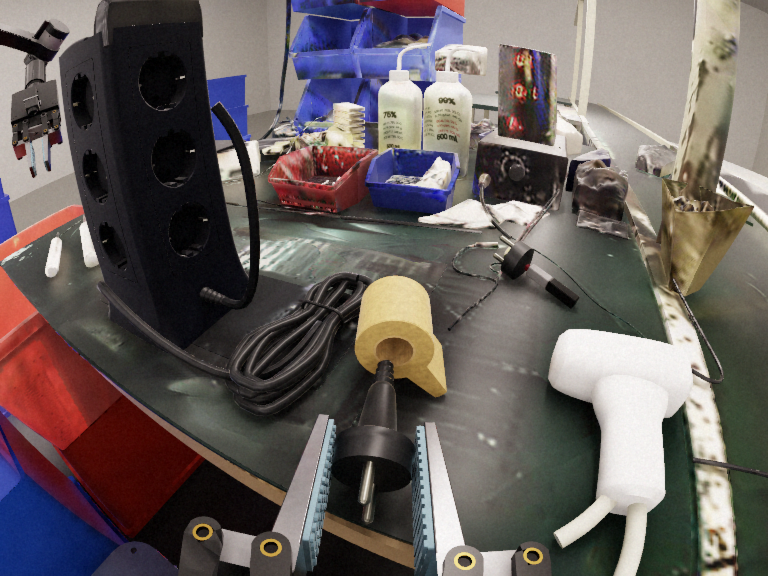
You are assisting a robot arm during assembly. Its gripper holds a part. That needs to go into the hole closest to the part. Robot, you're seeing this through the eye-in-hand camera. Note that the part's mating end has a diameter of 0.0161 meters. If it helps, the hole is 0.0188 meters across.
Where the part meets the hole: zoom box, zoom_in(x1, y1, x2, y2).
zoom_in(320, 290, 480, 450)
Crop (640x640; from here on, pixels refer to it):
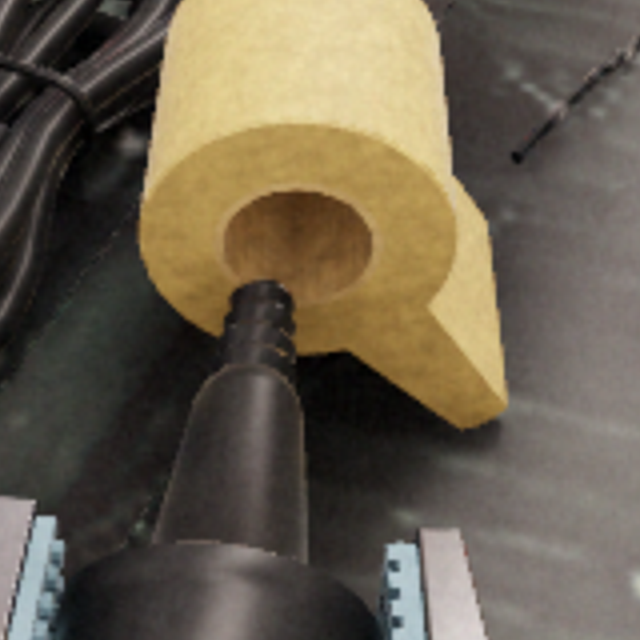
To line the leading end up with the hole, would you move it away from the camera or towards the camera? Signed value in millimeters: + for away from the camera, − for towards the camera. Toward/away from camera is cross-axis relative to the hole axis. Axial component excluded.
-6
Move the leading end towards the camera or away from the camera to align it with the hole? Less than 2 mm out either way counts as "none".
towards
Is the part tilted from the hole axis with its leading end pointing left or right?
right
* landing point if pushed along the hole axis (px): [264, 277]
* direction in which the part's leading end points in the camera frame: [0.10, -0.56, 0.83]
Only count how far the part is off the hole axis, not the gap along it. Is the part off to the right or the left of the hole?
It's off to the left.
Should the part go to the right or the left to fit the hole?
It should go to the right.
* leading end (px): [264, 288]
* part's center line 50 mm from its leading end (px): [220, 619]
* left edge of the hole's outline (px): [222, 243]
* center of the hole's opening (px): [298, 246]
